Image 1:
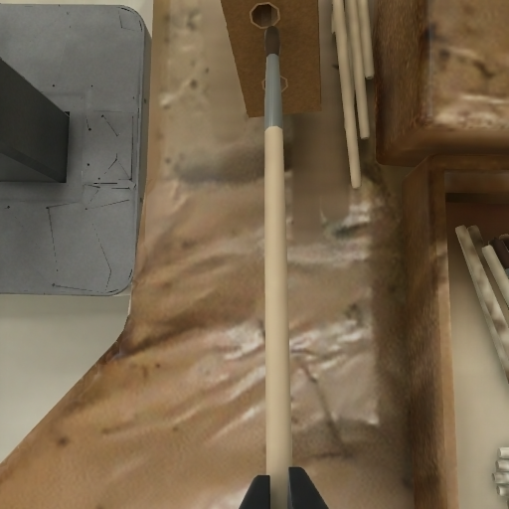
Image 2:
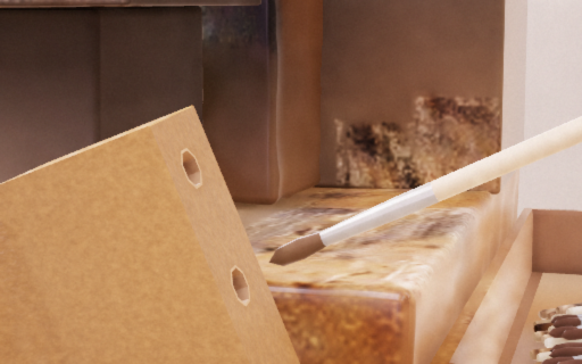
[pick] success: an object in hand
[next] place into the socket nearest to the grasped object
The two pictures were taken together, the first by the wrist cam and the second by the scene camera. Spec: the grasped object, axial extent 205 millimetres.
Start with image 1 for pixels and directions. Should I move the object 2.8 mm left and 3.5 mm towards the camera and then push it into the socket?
No. That move goes the wrong way. Swing the object's back end 4° away from the camera, pivoting on its leading end. Move the object 2.8 mm left and 3.5 mm away from the camera. Then slide it straight in.
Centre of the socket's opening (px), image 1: (264, 15)
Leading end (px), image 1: (272, 25)
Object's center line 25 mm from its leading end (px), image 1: (273, 72)
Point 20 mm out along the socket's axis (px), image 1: (264, 53)
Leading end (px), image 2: (268, 262)
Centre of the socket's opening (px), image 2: (240, 285)
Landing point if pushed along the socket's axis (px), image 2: (239, 272)
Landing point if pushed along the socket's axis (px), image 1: (272, 7)
